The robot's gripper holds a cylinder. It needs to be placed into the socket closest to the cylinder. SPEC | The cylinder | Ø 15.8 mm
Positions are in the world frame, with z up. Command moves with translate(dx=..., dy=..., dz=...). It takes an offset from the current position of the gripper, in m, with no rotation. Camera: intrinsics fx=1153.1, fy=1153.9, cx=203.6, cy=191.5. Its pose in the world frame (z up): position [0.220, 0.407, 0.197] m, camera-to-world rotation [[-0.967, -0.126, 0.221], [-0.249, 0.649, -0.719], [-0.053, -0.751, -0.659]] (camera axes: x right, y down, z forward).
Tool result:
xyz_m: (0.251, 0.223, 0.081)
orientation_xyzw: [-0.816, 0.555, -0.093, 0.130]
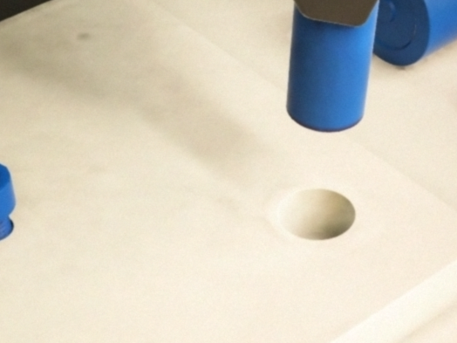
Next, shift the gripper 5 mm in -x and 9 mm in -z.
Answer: translate(dx=-0.005, dy=0.000, dz=-0.009)

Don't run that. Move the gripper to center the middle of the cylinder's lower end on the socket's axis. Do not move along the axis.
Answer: translate(dx=0.002, dy=-0.005, dz=0.000)
